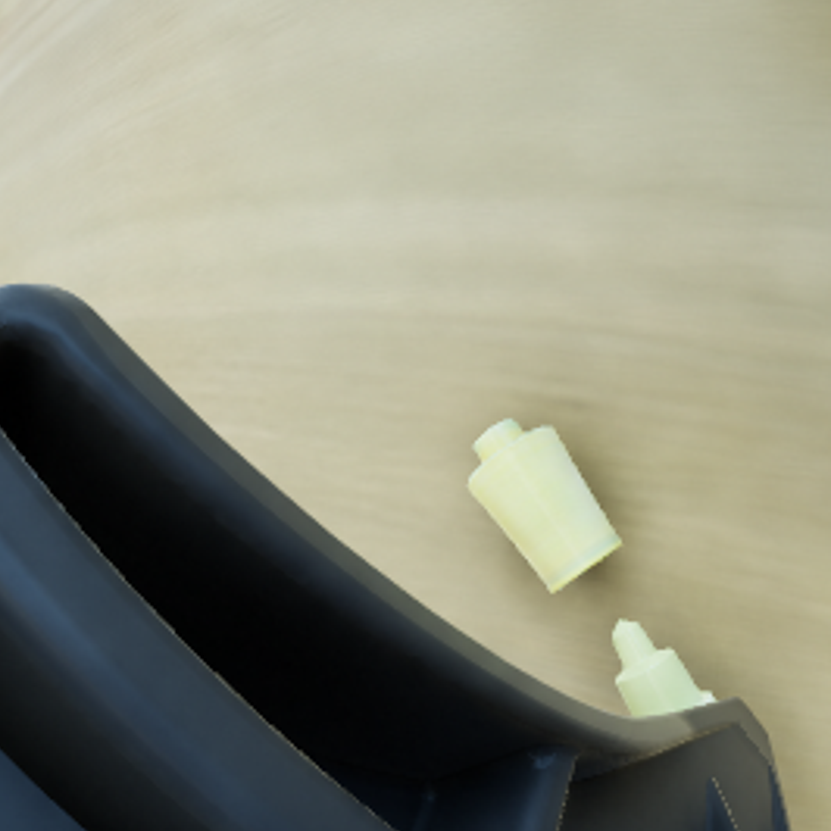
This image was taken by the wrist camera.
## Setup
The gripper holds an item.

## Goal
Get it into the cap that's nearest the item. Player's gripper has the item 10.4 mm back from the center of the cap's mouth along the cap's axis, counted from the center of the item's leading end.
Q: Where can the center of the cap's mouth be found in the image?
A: (587, 568)

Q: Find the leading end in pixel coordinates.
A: (618, 620)

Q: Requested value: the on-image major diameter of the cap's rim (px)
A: 70

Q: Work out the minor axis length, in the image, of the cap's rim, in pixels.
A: 1

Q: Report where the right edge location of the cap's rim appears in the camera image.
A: (616, 548)

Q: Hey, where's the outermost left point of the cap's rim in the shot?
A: (558, 589)

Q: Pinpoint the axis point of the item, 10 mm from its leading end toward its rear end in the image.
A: (646, 670)

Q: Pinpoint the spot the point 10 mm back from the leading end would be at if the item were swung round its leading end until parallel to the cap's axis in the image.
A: (651, 667)

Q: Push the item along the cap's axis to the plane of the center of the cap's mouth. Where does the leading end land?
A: (584, 570)

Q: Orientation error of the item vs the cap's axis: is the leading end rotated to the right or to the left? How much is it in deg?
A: 5° right

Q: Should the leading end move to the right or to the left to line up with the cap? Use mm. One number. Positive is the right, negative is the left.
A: 0.7
